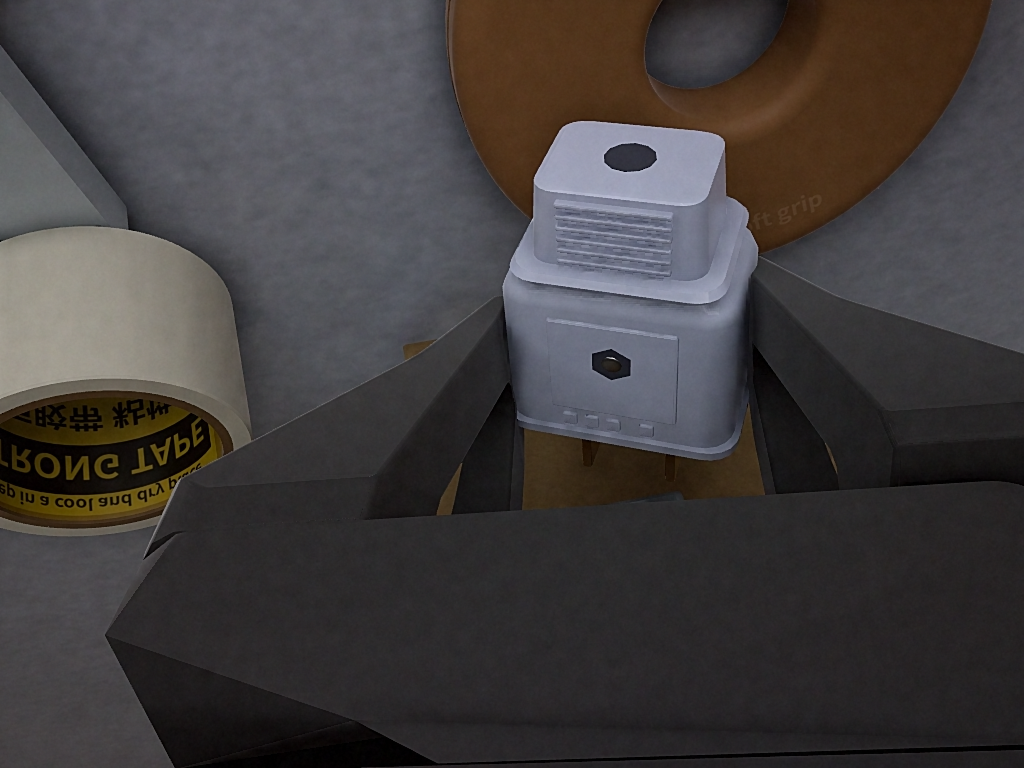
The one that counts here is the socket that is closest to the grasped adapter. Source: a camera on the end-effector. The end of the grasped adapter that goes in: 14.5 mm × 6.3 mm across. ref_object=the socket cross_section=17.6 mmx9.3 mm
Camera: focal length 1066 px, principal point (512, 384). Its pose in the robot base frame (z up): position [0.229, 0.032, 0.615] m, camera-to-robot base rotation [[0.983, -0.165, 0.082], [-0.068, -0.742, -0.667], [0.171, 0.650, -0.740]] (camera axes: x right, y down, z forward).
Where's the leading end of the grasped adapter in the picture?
(632, 460)

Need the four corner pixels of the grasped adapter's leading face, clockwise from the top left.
(592, 438), (682, 454), (674, 483), (582, 466)

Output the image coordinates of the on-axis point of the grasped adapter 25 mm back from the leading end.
(631, 340)

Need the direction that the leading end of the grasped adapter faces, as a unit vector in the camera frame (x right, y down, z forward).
[0.08, 0.72, 0.68]

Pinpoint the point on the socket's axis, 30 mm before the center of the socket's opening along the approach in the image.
(631, 387)

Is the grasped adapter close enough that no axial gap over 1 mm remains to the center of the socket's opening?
no

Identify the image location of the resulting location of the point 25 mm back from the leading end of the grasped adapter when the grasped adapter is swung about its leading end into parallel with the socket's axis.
(633, 337)

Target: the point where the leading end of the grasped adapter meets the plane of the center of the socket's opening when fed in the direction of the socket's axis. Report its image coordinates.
(632, 510)

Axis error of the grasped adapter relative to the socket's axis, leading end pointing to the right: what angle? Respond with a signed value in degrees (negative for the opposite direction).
1

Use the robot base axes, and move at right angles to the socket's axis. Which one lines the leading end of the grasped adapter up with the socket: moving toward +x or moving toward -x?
-x

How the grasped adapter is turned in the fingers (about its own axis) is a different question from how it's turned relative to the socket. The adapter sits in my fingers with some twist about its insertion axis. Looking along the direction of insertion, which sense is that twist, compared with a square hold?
Clockwise

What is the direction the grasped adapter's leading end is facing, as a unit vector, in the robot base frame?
[0.02, -1.00, -0.02]

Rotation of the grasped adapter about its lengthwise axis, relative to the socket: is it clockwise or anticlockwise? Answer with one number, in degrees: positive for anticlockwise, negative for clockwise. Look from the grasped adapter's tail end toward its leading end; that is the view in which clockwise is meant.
-29

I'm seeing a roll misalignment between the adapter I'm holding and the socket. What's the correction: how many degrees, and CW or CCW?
29° CCW

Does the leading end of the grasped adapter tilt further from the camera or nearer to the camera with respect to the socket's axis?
further

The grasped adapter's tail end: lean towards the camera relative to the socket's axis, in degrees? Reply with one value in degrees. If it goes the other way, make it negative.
2

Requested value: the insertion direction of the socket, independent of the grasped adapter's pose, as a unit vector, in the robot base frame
[0.00, -1.00, 0.00]

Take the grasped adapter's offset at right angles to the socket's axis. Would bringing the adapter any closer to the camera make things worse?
No

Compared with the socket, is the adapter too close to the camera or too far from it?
Too far
